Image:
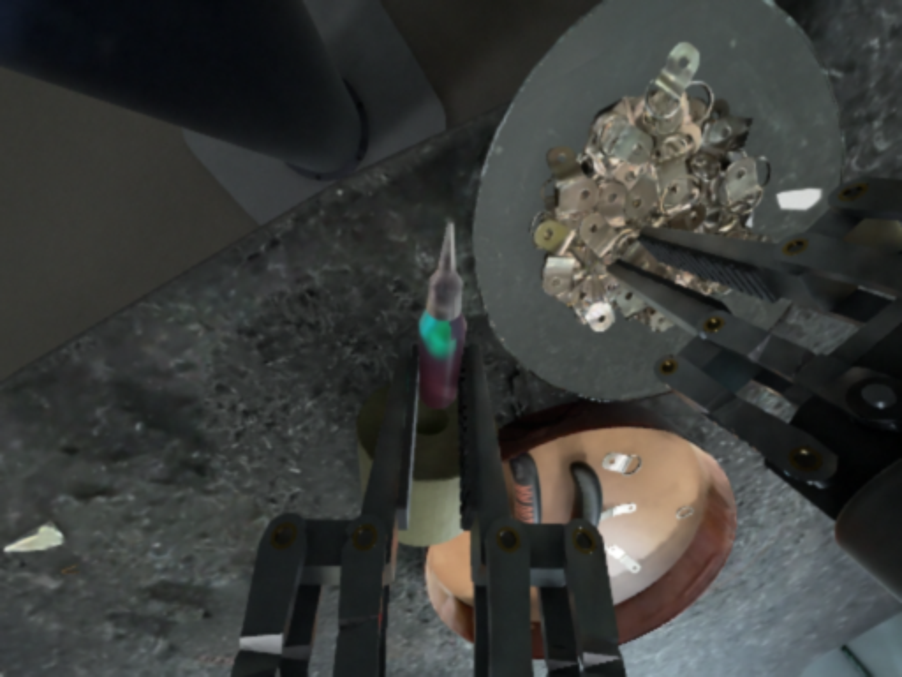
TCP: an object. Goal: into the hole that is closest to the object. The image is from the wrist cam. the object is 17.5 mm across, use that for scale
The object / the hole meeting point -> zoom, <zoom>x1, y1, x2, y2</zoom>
<zoom>300, 220, 560, 480</zoom>
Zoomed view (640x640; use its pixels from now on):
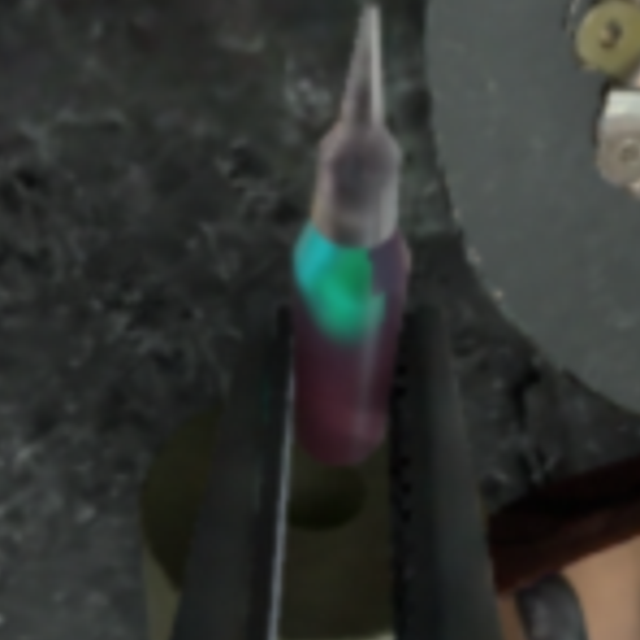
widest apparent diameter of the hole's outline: 102 px
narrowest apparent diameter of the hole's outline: 76 px
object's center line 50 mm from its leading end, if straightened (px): (358, 184)
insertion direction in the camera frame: [-0.08, 0.84, 0.54]
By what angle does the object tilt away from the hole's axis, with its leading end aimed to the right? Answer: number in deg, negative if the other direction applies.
0.4
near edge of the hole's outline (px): (312, 530)
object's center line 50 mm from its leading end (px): (353, 225)
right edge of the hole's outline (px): (366, 494)
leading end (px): (338, 428)
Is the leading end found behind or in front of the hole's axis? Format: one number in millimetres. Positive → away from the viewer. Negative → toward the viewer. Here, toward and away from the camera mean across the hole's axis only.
1.9
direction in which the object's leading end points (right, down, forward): [-0.07, 0.70, 0.71]
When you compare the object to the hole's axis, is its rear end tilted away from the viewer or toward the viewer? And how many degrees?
toward, 12.5 deg
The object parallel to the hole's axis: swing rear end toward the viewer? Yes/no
no
